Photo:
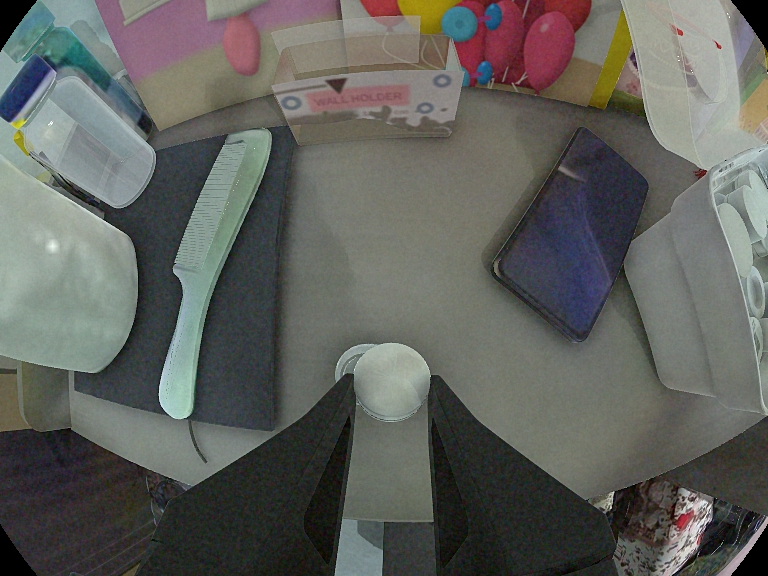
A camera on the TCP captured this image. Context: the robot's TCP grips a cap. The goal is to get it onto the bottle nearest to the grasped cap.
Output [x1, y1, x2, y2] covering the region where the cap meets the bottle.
[300, 280, 470, 450]
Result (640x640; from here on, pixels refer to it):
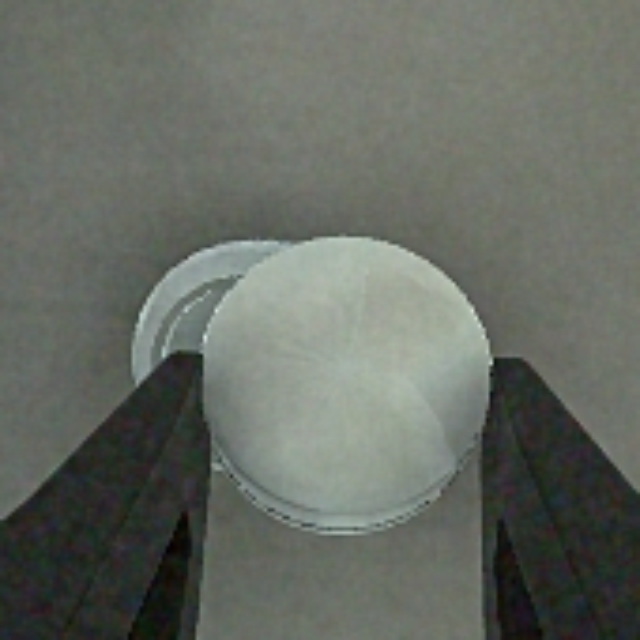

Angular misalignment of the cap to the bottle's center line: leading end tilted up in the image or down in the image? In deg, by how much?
Down, 21°

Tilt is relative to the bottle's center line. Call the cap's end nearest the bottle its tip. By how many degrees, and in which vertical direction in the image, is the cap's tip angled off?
21° down

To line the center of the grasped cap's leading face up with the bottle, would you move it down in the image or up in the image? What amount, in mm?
Up, 1.7 mm

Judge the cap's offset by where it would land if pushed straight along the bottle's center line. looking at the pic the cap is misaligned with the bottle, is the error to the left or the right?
to the right

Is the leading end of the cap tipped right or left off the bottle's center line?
Left
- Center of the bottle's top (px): x=242, y=367
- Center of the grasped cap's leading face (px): x=342, y=399
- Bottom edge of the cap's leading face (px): x=343, y=534
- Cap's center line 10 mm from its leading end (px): x=345, y=375
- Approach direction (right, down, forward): [0.05, 0.19, 0.98]

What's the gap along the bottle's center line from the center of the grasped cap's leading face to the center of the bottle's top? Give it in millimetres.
Can't tell exactly from nearly end-on: about 6 to 20 mm. A side view would settle it.
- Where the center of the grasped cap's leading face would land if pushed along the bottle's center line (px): x=345, y=383
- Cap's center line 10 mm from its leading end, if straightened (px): x=339, y=413
